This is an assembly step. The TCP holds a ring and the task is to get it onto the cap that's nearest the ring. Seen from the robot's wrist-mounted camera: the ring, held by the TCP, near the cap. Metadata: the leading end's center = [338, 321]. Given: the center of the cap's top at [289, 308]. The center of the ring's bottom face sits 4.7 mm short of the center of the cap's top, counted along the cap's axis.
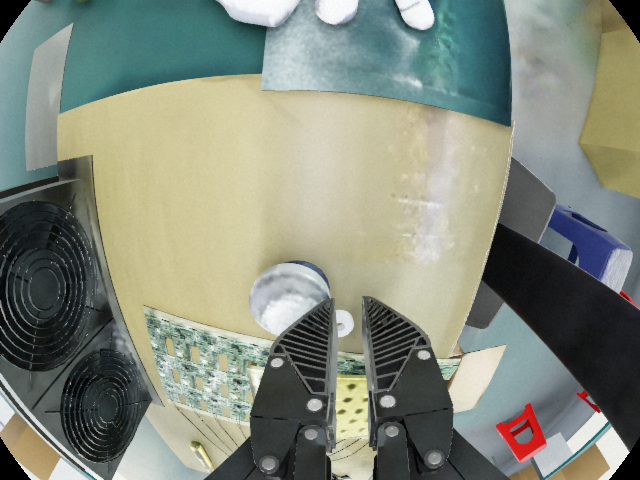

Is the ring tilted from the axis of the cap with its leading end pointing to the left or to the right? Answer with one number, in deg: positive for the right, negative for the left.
-3
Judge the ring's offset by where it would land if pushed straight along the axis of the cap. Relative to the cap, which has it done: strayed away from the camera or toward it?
away
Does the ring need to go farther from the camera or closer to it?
Closer to the camera, by 4.6 mm.
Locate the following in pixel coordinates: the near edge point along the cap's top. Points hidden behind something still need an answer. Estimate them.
[288, 270]
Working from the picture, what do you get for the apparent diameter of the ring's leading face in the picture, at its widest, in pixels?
29 px
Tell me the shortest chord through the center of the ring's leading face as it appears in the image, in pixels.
22 px
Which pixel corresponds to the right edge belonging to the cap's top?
[331, 309]
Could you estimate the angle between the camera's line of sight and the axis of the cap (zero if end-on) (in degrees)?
35°
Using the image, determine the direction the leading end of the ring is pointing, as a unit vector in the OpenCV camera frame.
[-0.06, -0.33, 0.94]
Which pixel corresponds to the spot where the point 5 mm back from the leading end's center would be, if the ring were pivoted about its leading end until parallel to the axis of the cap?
[338, 327]
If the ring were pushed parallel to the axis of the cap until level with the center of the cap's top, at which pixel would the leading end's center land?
[337, 316]
